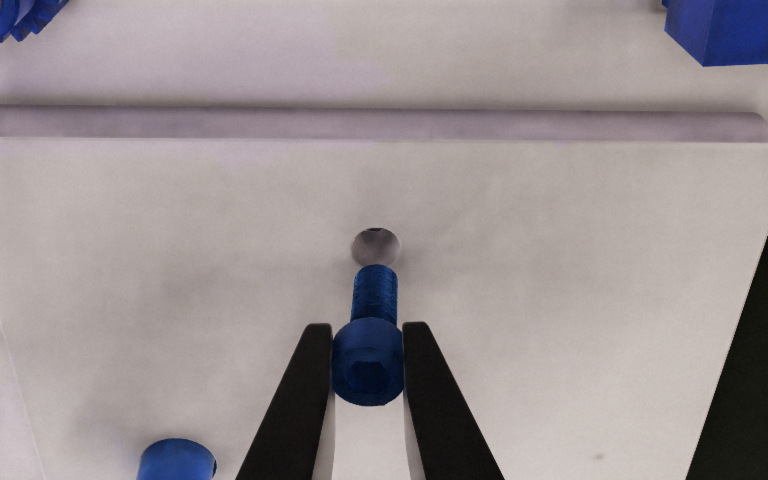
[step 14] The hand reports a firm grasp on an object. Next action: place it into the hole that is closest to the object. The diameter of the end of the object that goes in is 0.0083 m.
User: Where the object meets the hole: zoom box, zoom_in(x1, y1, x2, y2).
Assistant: zoom_in(270, 230, 470, 430)
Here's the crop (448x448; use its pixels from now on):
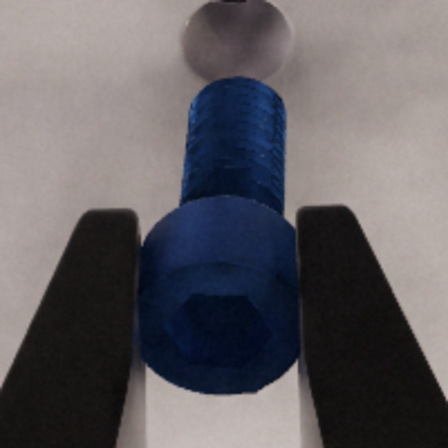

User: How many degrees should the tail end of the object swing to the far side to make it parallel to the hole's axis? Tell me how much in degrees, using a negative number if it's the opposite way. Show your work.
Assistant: If it were straight, the object would be seen about 35° from end-on
It's seen about 34° from end-on
Its tail end leans 35 - 34 = 1° to the near side, so its leading end points to the far side
=> 1

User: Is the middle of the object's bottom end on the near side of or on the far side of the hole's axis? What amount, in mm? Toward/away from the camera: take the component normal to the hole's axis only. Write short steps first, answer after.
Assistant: Leading end at [238, 114], hole at [237, 42]
Gap along the axis ≈ 4.4 mm
Pushed straight in, it lands at [236, 84]
Its miss has a component of 42.0 px to the far side
Scale that way ≈ 9.67 px/mm
Offset = 42.0 / 9.67 = 4.3 mm
=> Far side, 4.3 mm

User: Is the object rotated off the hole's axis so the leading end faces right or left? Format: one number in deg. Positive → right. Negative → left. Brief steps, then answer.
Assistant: Leading end at [238, 114]
20 mm back along its center line: [225, 262]
If it were straight, that would be at [248, 267]
The difference has a component of 21.9 px left
At about 13.29 px/mm, that's 21.9 / 13.29 = 1.6 mm
Its tail end leans asin(1.6 / 20) = 5° that way, so its leading end points right
=> 5
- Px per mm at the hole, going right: 11.7
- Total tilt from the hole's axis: 5 deg
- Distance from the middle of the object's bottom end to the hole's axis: 4.4 mm
